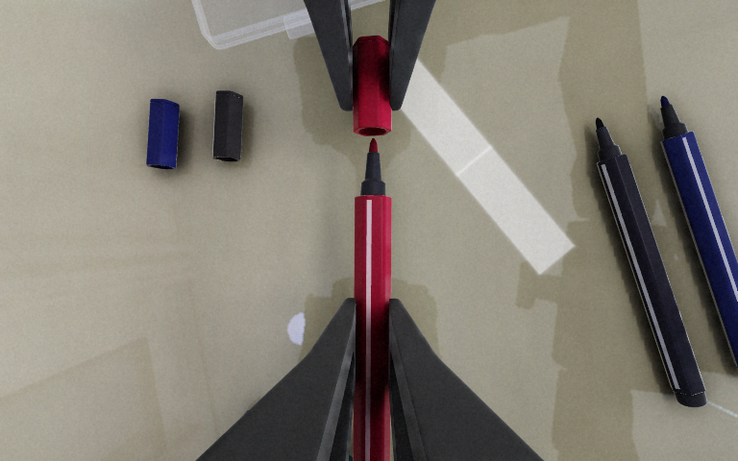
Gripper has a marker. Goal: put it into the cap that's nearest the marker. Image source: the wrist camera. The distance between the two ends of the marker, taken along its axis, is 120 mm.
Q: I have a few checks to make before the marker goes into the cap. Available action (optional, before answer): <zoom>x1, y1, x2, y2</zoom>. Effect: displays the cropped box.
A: <zoom>320, 100, 460, 240</zoom>
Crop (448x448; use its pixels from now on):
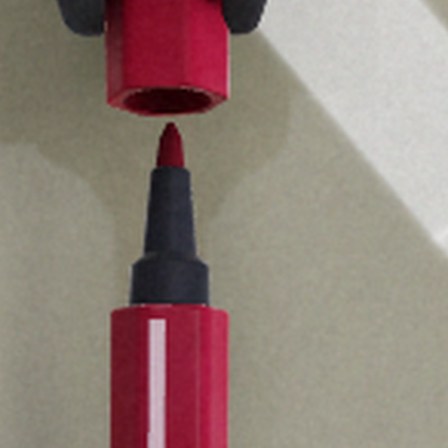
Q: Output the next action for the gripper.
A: It's lined up and straight, so push it straight in.
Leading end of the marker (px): (170, 121)
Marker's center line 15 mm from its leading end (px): (169, 282)
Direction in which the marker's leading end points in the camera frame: [0.01, -1.00, 0.01]
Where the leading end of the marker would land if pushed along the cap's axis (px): (170, 100)
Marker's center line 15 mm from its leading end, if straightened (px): (172, 282)
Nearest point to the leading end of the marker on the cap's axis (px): (167, 122)
